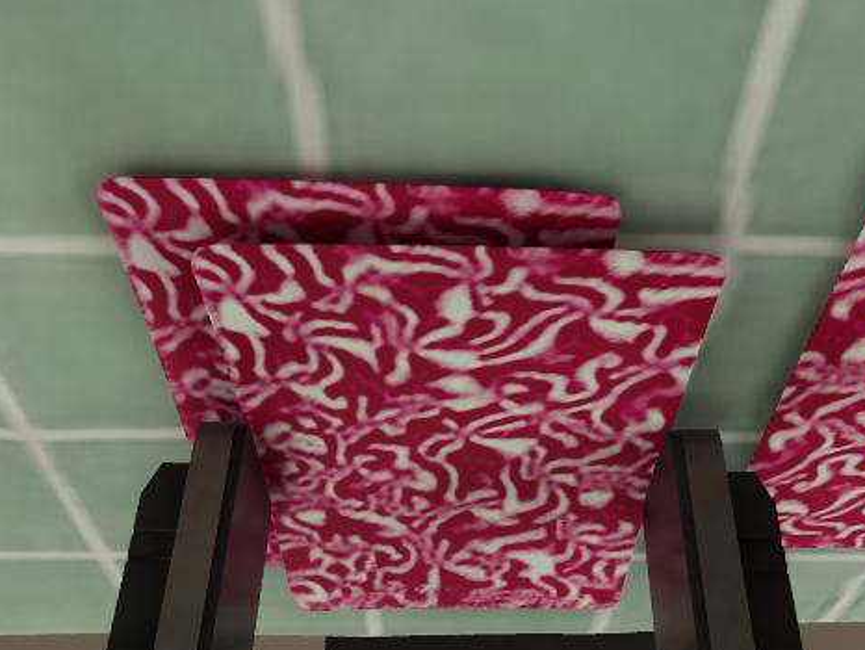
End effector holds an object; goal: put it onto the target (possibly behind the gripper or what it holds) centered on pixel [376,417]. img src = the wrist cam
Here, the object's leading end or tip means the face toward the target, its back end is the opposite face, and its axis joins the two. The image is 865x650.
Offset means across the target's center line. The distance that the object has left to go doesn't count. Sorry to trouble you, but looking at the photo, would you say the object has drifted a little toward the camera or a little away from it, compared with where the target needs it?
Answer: away

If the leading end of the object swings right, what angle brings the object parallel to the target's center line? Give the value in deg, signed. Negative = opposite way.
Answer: -1

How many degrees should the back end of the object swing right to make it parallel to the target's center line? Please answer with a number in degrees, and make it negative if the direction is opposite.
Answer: 1
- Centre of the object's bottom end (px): (457, 459)
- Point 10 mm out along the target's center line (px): (373, 476)
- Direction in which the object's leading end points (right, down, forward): [0.02, -0.87, 0.50]

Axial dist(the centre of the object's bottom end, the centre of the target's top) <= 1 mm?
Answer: No
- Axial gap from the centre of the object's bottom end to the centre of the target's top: 6 mm
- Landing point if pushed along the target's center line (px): (457, 425)
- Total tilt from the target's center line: 1°
